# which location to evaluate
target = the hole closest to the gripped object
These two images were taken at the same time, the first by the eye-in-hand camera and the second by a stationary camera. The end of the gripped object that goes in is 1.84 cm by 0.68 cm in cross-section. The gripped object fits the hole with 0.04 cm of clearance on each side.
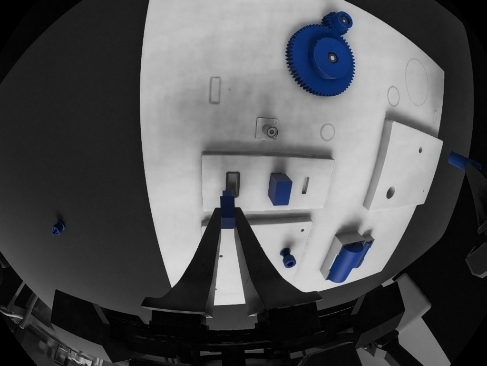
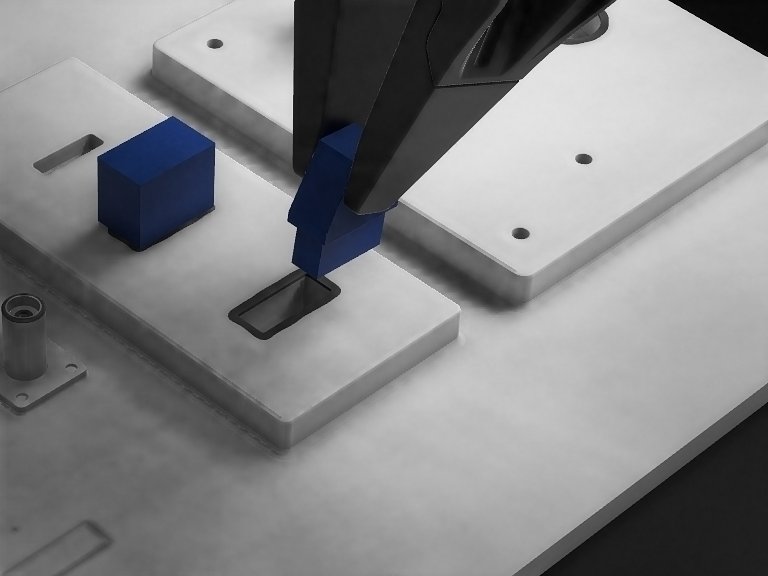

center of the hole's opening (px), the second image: (285, 302)
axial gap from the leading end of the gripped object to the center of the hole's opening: 11.0 mm

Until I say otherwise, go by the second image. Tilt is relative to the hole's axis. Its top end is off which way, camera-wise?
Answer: Away from the camera.
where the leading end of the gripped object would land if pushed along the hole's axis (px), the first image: (226, 194)

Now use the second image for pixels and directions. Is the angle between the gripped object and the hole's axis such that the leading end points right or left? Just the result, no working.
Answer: left

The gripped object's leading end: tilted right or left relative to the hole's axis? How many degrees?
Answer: left, 4.8°
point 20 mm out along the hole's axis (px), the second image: (289, 222)
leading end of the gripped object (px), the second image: (335, 253)
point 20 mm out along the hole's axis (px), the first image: (235, 196)

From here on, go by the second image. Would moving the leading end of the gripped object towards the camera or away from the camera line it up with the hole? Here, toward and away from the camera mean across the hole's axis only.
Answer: towards

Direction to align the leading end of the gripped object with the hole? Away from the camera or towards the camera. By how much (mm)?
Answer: towards, 2.7 mm
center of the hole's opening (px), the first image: (232, 184)
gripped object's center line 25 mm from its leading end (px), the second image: (353, 148)
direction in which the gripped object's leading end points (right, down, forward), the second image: [-0.15, 0.78, 0.60]
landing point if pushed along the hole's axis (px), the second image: (333, 296)

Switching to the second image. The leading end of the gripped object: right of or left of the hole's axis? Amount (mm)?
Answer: right, 9.3 mm

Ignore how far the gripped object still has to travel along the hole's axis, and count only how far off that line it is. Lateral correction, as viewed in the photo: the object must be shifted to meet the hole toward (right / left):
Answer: Left
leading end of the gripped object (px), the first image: (226, 200)
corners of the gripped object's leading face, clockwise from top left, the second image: (291, 262), (354, 227), (379, 244), (316, 279)
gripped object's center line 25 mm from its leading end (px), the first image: (227, 221)
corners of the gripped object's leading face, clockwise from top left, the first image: (222, 190), (231, 190), (231, 210), (222, 210)
